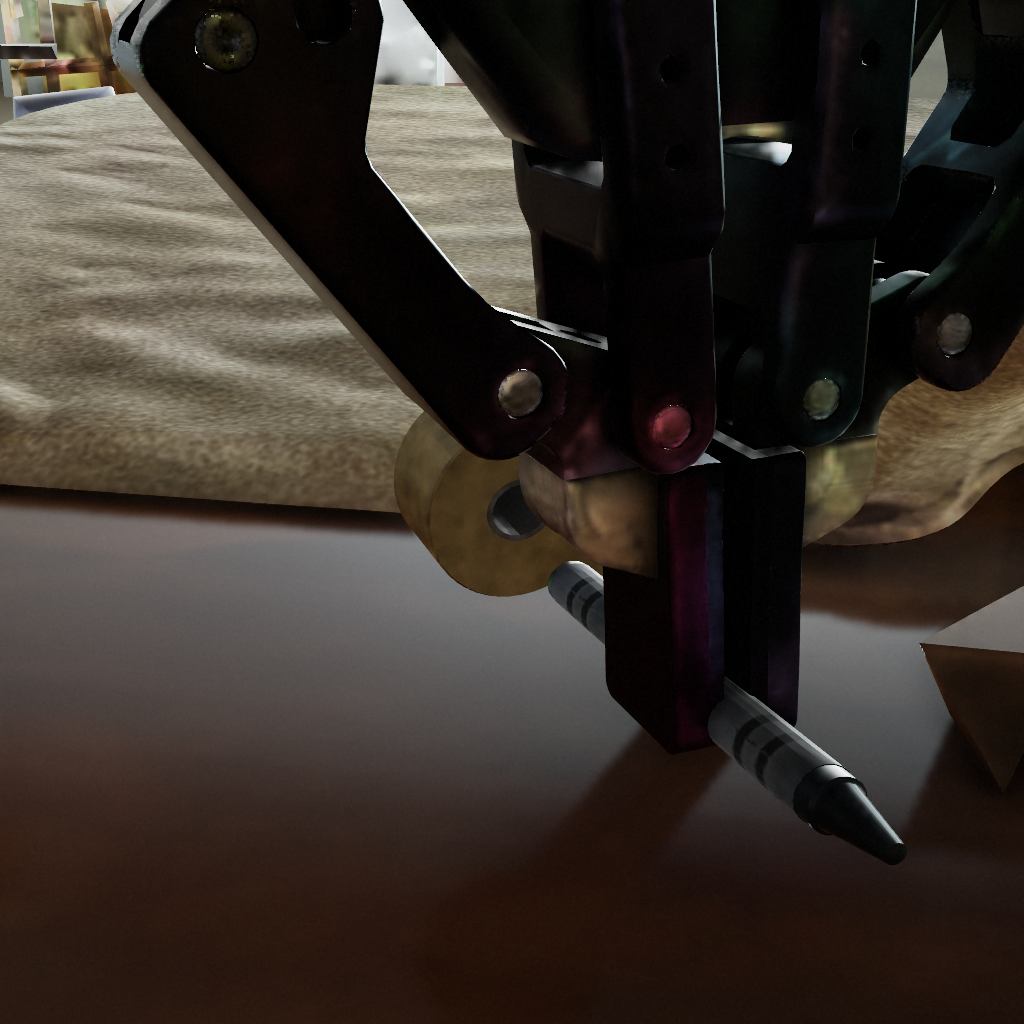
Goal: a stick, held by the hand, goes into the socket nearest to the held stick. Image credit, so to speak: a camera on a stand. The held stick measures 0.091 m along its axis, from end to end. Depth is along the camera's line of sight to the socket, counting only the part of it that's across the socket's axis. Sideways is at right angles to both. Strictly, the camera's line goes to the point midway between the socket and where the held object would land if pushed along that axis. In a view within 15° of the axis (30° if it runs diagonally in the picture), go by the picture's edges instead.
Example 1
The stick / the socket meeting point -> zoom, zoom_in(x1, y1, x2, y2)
zoom_in(430, 440, 630, 640)
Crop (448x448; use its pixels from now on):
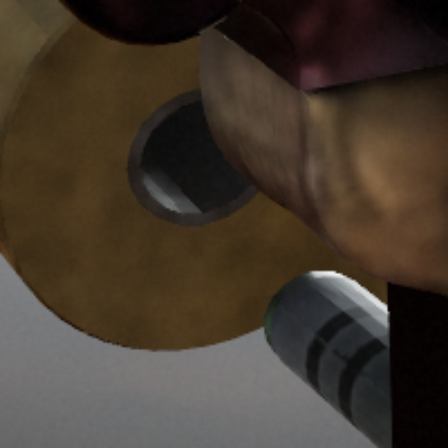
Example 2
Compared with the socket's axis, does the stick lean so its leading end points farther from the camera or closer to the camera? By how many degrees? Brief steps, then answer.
If it were straight, the stick would be seen about 35° from end-on
It's seen about 29° from end-on
Its rear end leans 35 - 29 = 6° closer to the camera, so its leading end points farther from the camera
Final answer: 6 degrees farther
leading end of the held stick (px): [312, 316]
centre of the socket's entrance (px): [203, 157]
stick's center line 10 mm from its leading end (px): [367, 363]
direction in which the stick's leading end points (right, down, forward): [-0.34, -0.28, 0.90]
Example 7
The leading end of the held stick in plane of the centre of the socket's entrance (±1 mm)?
no
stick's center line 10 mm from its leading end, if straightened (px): [370, 379]
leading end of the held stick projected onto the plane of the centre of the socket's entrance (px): [174, 169]
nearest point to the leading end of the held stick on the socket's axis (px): [342, 303]
